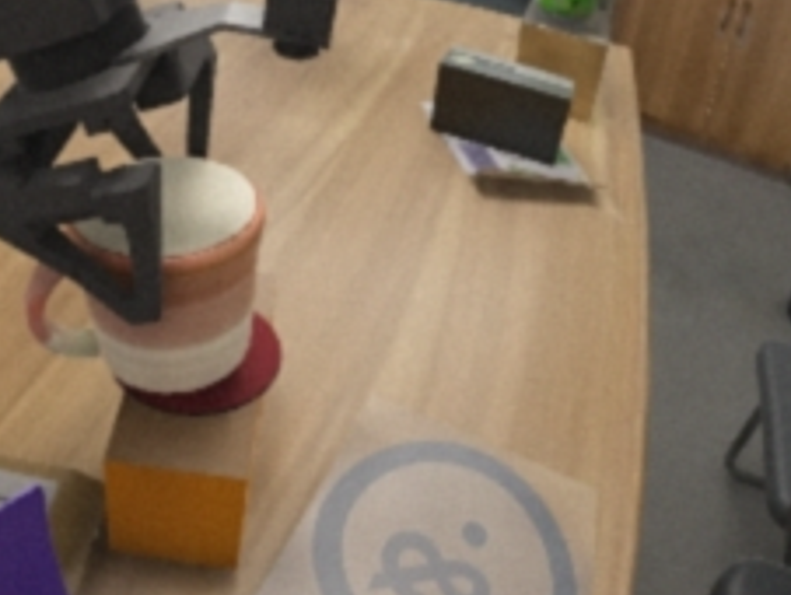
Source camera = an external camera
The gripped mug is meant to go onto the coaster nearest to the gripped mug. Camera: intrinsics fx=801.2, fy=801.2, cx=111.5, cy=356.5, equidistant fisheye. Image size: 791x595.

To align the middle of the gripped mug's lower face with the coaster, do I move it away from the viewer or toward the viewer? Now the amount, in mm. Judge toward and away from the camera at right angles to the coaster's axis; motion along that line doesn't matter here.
Hard to tell from this view: probably between 4.0 mm away and 16.0 mm away. A closer look or another angle would help.

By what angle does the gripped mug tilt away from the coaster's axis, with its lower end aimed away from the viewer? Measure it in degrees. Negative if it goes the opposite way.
0

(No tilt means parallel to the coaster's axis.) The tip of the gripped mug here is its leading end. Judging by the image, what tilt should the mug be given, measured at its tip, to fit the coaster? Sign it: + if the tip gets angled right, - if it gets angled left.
-3°

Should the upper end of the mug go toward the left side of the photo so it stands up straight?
No
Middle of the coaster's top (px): (194, 348)
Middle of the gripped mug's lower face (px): (174, 340)
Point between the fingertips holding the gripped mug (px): (171, 257)
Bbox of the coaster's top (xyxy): [107, 293, 281, 413]
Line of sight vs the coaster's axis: 47°
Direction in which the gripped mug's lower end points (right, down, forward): [0.11, 0.73, 0.68]
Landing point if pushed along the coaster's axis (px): (174, 360)
